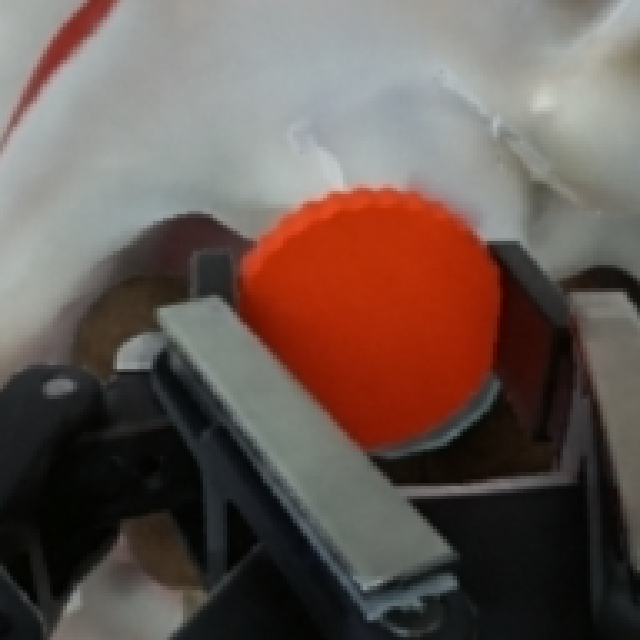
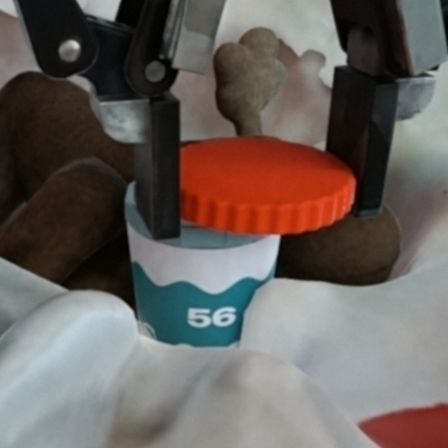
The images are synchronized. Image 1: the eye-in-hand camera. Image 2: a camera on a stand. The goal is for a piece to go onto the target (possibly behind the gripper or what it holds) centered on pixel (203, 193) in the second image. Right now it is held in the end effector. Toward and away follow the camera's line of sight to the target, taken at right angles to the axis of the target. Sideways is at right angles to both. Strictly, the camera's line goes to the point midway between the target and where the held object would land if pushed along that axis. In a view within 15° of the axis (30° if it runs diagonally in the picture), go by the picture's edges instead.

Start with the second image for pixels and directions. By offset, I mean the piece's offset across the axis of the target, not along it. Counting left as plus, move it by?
13.5 mm

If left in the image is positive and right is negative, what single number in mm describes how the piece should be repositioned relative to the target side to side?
+13.5 mm

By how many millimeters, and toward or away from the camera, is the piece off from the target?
9.4 mm toward the camera.
